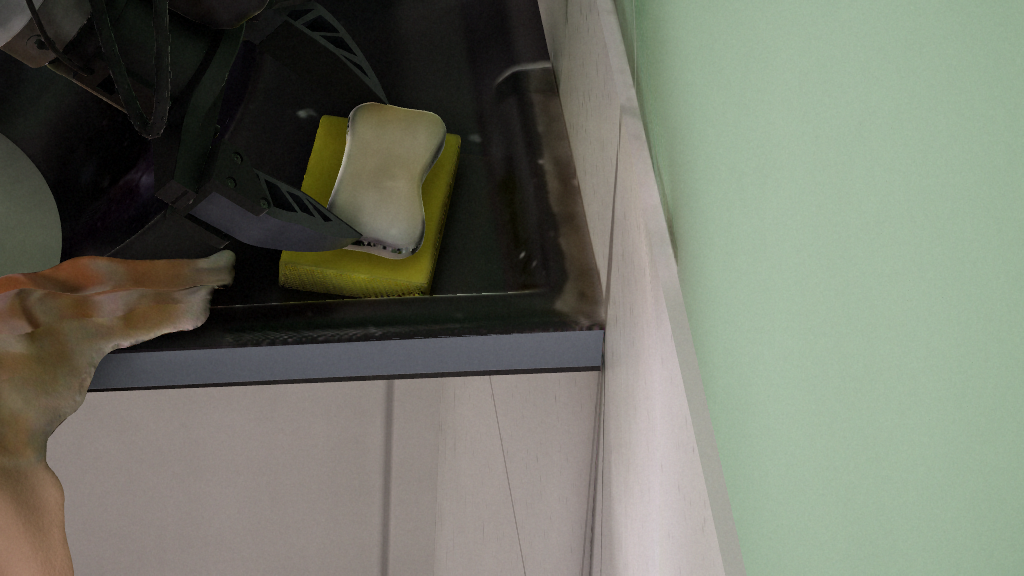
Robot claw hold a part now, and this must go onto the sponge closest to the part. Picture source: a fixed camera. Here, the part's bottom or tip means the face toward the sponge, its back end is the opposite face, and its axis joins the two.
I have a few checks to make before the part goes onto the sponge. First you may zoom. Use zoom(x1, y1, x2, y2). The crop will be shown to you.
zoom(120, 0, 500, 380)
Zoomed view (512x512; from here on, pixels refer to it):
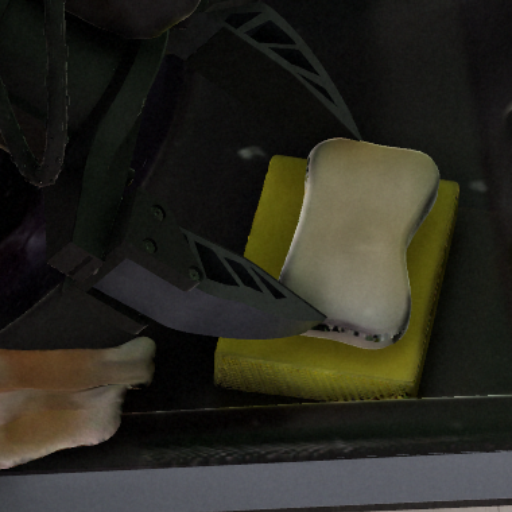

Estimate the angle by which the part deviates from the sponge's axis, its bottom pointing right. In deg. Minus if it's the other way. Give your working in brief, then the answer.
Bottom at (355, 256)
10 mm back along its center line: (357, 238)
If it were straight, that would be at (355, 236)
The difference has a component of 1.7 px right
At about 2.84 px/mm, that's 1.7 / 2.84 = 0.6 mm
Its back end leans asin(0.6 / 10) = 3° that way, so its bottom points left
So: -3

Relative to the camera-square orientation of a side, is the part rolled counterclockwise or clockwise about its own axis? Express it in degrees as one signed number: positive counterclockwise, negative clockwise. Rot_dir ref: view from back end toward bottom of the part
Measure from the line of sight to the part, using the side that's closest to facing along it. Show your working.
Across its bottom, its midline runs from (293, 245) to (416, 268)
Square to the camera, that would run from (292, 249) to (417, 264)
So it's rolled about 5° clockwise
So: -5

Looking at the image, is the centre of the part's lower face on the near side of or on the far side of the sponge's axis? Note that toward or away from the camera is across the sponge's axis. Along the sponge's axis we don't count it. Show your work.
Bottom at (355, 256), sponge at (341, 264)
Gap along the axis ≈ 8.9 mm
Pushed straight on, it lands at (354, 274)
Its miss has a component of 10.0 px to the near side
Scale that way ≈ 1.93 px/mm
Offset = 10.0 / 1.93 = 5.2 mm
So: Near side

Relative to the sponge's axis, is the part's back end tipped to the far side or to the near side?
Near side

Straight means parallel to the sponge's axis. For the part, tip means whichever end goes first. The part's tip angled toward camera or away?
away

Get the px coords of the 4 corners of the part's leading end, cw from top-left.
(314, 159), (436, 181), (397, 356), (272, 333)

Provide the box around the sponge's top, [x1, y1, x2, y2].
[213, 151, 464, 382]

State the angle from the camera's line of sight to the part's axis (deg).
41 deg

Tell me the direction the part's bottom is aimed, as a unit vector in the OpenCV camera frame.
[-0.10, 0.63, 0.77]

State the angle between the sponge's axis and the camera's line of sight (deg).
47 deg
